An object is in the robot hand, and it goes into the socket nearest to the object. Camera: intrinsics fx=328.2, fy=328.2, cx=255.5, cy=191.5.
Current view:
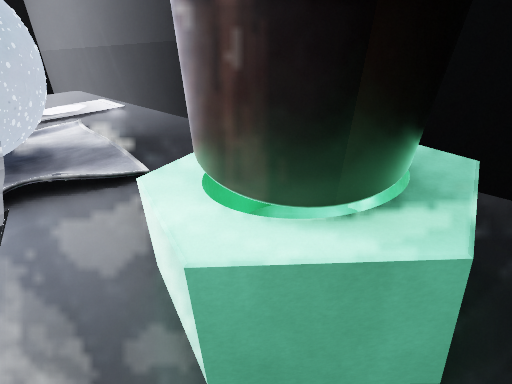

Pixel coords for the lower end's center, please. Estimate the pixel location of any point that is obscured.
(300, 138)

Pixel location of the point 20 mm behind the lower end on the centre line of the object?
(305, 89)

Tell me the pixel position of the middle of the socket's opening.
(302, 169)

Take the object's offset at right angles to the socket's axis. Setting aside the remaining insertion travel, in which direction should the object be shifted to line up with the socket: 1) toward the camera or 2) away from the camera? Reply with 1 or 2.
2

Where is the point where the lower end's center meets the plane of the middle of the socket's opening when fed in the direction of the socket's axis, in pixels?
(301, 173)

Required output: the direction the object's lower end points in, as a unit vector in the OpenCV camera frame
[0.00, 0.76, 0.66]

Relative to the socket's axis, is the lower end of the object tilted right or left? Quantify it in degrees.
5 deg left

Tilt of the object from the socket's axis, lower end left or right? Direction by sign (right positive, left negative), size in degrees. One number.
-5

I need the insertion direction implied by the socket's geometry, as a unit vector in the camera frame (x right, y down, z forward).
[0.07, 0.90, 0.43]

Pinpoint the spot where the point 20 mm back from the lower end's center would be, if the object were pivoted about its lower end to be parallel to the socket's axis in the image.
(300, 85)

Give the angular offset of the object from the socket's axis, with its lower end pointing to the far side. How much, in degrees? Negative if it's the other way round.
15

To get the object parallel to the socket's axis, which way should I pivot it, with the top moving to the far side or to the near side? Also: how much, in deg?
15 deg to the far side

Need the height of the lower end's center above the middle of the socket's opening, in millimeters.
15.3

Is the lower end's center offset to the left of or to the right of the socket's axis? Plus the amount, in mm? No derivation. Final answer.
0.4 mm left
